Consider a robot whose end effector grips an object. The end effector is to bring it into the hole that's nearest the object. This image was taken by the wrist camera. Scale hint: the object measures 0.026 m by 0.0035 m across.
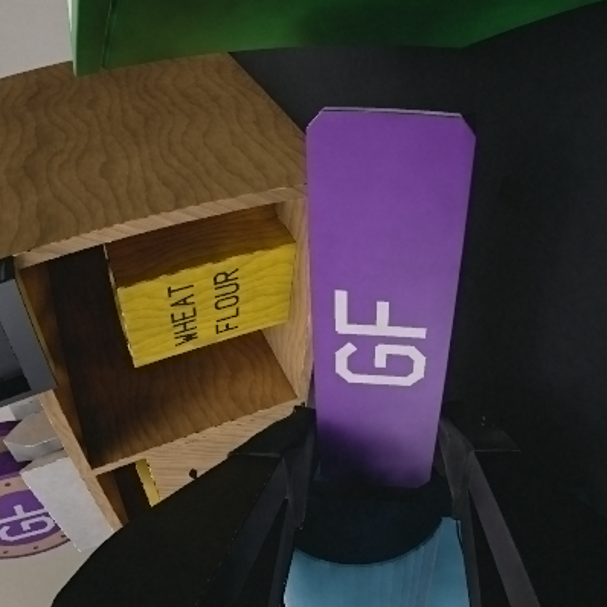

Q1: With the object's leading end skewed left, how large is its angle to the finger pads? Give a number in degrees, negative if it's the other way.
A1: +2
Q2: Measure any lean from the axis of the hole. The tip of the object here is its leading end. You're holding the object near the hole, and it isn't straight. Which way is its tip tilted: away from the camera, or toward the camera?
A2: away
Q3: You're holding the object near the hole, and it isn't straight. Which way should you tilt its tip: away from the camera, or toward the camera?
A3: toward
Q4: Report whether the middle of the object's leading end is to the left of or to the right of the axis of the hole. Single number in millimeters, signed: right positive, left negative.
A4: +4.5
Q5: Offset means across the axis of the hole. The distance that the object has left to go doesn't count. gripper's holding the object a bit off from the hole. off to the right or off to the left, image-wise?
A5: to the right
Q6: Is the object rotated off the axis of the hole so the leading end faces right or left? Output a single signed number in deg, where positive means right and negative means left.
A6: -1
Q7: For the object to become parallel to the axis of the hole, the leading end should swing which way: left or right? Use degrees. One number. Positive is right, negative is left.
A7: +1
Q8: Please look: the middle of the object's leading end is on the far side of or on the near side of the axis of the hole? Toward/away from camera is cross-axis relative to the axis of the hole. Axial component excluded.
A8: Far side
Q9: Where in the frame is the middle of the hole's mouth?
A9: [355, 491]
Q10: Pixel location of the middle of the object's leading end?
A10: [374, 480]
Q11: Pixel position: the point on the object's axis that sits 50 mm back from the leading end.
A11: [383, 298]
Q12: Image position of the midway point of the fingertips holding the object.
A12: [378, 426]
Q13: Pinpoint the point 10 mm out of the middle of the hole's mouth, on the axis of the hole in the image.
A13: [355, 461]
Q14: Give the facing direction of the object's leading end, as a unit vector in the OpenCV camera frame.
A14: [-0.04, 0.74, 0.67]
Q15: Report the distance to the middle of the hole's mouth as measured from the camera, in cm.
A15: 13.2 cm
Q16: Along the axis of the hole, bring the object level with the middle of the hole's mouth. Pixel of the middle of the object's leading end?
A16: [374, 484]
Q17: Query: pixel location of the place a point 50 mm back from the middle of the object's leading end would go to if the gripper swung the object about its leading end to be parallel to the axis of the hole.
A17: [380, 291]
